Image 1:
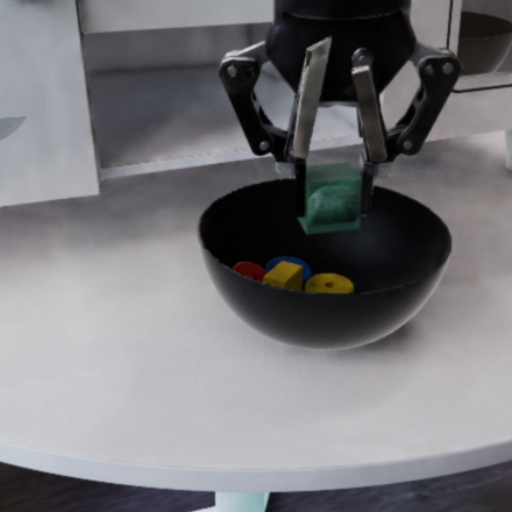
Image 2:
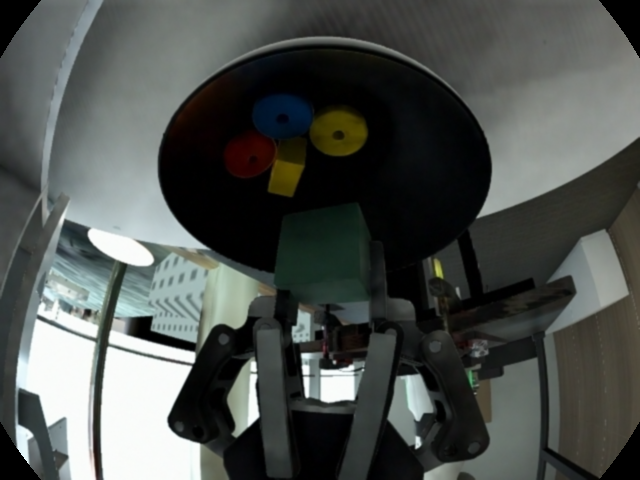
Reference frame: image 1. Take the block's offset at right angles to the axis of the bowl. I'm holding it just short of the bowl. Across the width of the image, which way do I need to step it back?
To the left.
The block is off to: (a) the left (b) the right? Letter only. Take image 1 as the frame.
b
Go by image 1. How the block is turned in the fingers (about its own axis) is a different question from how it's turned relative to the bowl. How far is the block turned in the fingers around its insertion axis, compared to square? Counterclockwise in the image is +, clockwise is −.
14.5°
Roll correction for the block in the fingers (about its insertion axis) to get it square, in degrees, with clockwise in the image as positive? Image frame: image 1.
14.5°
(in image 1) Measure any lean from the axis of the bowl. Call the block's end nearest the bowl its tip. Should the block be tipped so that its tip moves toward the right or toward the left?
Its tip should move toward the left.
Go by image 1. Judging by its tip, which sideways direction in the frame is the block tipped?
Right
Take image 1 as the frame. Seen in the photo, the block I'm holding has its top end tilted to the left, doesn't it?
Yes
